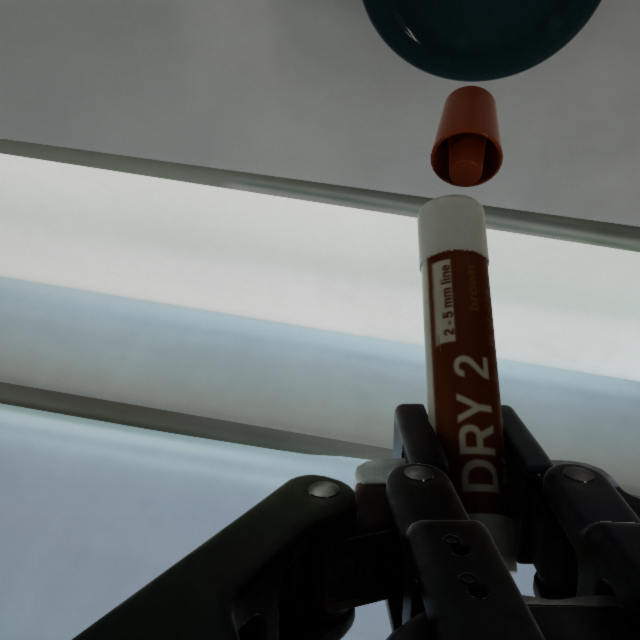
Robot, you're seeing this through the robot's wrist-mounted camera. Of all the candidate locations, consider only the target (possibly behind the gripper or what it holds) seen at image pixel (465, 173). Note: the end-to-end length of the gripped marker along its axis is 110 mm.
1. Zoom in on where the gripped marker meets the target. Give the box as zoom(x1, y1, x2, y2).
zoom(330, 120, 520, 310)
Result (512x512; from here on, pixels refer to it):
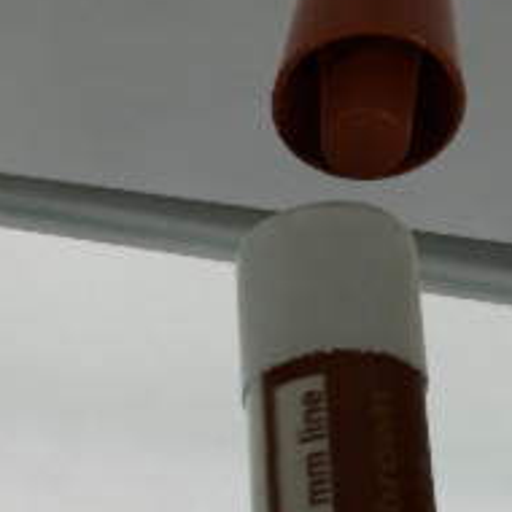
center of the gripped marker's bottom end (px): [323, 249]
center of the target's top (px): [364, 144]
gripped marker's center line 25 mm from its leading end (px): [341, 472]
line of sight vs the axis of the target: 40°
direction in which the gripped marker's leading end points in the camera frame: [0.02, -0.91, 0.42]
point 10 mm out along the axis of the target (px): [360, 214]
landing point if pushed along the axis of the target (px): [326, 217]
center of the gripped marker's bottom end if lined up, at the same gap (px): [362, 176]
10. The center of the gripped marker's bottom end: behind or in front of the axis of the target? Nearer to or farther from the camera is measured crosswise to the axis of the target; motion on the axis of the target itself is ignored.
behind
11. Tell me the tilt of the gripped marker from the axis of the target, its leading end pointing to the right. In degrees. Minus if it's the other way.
-7
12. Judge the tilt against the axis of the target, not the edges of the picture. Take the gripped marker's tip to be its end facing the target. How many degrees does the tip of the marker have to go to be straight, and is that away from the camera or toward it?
13°, away from the camera
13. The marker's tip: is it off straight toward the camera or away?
Toward, by 13°.
